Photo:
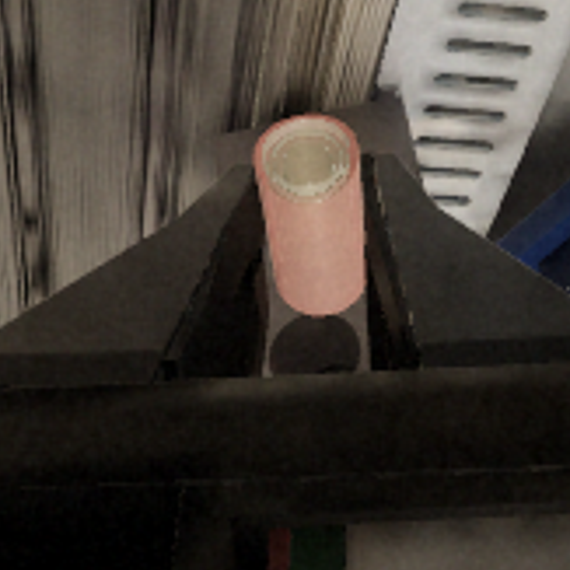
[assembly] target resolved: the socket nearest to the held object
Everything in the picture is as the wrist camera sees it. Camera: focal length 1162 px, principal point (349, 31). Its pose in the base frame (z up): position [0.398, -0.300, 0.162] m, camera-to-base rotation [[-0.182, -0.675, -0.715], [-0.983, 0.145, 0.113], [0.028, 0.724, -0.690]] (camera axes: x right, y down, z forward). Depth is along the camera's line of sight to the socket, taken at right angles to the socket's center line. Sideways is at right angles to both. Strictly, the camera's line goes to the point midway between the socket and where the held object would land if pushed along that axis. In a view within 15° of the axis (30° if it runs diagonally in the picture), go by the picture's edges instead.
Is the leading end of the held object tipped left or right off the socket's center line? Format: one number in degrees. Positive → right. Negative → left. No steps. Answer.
-6
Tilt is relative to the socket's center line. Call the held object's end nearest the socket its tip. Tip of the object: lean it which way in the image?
Right
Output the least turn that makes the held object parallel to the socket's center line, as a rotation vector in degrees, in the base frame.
[0, 5, 8]
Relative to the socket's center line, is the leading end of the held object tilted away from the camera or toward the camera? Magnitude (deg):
away, 7°
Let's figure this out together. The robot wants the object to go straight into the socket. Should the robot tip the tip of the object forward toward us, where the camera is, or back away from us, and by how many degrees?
Forward toward us, 7 degrees.
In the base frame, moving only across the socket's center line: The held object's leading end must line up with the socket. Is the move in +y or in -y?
+y
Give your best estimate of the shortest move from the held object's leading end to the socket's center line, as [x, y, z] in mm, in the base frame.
[0.0, 7.3, -2.0]
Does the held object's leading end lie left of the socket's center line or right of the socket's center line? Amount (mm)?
right, 6 mm
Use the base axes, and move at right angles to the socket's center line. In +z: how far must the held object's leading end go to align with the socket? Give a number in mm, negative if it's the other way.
-2
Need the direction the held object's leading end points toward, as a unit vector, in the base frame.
[-0.99, 0.14, -0.08]
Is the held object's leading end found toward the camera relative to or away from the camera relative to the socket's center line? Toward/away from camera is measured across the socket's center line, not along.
toward
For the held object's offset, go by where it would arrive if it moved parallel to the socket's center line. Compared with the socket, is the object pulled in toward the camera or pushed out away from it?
Pulled in
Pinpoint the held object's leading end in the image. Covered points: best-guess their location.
(321, 273)
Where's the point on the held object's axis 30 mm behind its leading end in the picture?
(309, 175)
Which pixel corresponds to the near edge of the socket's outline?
(330, 394)
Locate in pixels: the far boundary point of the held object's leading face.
(306, 235)
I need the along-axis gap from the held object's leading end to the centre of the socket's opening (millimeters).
30 mm
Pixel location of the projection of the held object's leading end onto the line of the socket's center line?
(277, 268)
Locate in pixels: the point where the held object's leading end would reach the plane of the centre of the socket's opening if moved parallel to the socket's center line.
(353, 359)
